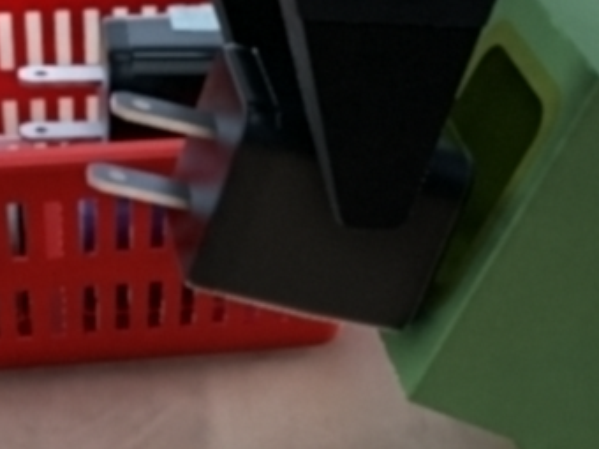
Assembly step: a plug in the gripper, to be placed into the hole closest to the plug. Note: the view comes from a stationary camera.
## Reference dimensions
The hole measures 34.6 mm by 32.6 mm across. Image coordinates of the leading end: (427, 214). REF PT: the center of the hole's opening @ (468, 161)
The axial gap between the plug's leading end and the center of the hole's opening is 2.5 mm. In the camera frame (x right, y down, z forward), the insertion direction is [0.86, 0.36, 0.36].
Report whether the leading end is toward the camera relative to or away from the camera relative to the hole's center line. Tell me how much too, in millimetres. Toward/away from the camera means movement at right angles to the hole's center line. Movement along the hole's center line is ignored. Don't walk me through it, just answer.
Away, 0.9 mm
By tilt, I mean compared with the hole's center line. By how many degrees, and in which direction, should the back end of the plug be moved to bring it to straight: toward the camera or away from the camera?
2°, toward the camera
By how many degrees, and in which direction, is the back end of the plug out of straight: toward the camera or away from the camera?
2°, away from the camera
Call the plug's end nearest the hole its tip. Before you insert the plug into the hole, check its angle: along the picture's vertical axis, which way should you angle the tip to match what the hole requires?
Down
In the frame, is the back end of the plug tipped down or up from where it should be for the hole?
down
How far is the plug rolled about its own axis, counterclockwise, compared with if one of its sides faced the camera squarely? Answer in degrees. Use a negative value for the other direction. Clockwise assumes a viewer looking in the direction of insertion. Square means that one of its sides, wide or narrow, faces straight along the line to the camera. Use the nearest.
-24
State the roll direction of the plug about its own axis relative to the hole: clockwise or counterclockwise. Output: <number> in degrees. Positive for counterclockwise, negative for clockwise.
-1
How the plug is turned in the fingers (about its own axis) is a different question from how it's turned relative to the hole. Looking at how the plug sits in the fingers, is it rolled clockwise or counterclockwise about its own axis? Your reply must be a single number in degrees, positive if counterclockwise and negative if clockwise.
-16
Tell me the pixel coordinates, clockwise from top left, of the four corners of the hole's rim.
(494, 34), (551, 113), (441, 295), (395, 203)
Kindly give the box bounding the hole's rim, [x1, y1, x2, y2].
[395, 34, 551, 295]
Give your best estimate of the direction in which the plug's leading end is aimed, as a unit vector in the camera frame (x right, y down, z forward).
[0.92, 0.22, 0.32]
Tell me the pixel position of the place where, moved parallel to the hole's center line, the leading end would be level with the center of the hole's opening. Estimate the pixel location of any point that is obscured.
(441, 219)
